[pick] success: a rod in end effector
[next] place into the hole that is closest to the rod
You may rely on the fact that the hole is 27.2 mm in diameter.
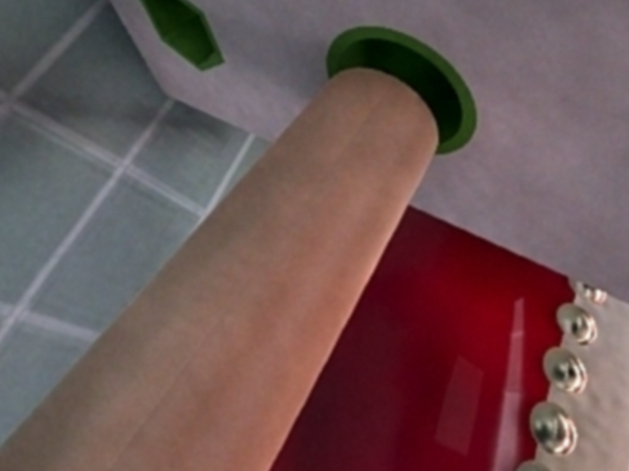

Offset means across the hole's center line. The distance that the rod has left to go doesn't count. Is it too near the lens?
No
